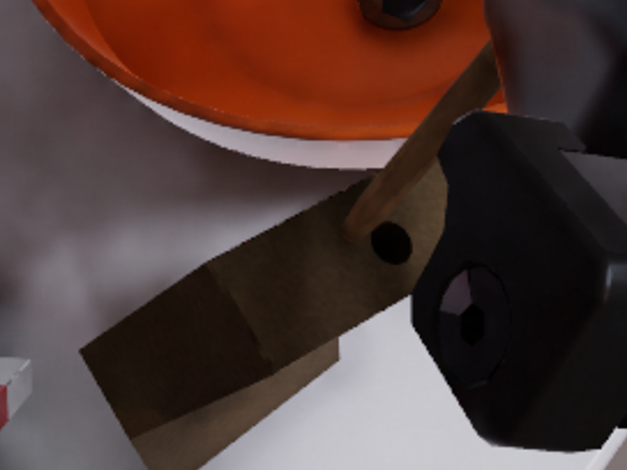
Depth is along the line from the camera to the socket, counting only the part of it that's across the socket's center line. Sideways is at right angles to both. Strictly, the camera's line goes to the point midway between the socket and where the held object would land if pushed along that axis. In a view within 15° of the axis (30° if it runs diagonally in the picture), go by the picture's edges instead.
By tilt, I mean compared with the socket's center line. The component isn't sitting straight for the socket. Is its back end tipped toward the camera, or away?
Away

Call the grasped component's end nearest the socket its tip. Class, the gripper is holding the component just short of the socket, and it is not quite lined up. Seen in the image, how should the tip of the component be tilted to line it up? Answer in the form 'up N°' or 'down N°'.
up 13.8°

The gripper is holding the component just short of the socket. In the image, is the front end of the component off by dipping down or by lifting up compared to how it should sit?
down

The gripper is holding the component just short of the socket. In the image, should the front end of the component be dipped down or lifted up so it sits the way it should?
up

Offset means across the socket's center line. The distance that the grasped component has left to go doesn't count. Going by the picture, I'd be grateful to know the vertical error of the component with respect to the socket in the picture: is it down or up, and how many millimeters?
Up, 3.9 mm

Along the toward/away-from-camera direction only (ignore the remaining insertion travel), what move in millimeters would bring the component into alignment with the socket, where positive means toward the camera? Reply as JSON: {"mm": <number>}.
{"mm": -7.7}

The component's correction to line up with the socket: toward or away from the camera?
Away
